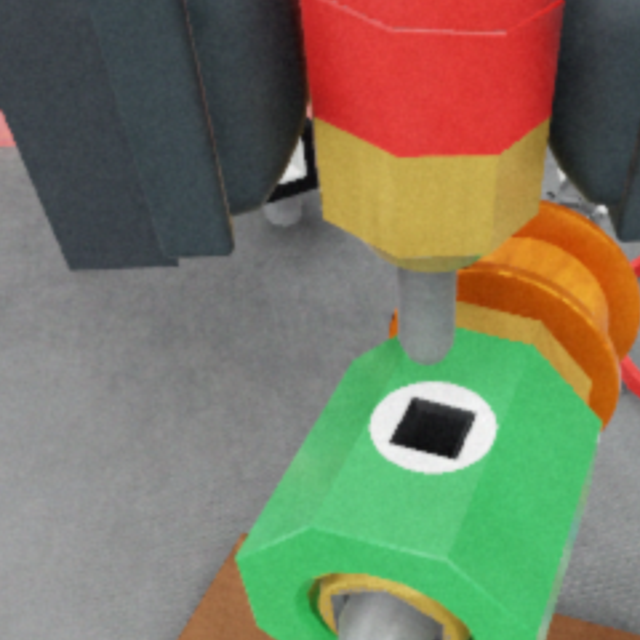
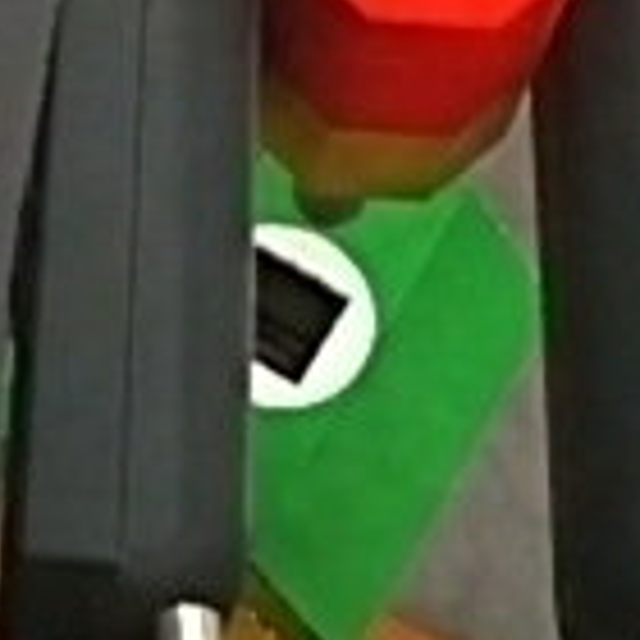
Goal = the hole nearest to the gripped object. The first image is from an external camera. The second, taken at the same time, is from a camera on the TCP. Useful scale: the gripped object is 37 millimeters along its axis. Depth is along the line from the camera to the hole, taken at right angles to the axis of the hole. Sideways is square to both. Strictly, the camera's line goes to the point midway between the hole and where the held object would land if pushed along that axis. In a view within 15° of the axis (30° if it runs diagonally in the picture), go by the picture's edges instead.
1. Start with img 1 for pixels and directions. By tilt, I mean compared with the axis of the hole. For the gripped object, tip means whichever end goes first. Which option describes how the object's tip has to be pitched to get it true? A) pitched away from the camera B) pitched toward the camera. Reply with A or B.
B
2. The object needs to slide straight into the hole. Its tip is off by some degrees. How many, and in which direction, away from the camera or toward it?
2 degrees, away from the camera.
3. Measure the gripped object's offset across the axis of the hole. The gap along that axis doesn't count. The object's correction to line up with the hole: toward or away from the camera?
Away
